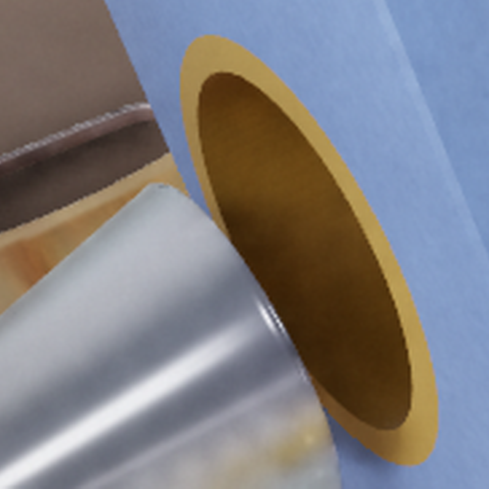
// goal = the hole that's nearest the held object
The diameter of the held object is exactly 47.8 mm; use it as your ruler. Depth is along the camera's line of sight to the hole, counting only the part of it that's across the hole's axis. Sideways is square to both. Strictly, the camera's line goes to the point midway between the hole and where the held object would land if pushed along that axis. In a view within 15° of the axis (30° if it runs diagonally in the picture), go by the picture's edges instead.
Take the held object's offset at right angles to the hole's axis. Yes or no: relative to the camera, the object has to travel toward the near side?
Yes

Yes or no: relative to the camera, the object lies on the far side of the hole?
Yes

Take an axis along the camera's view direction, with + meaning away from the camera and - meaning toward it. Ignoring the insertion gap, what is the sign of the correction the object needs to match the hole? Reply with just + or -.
-

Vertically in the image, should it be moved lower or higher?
Higher

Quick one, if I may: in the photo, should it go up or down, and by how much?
Up, 7.4 mm

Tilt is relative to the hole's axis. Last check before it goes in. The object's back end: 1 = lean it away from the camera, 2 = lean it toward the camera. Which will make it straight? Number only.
1
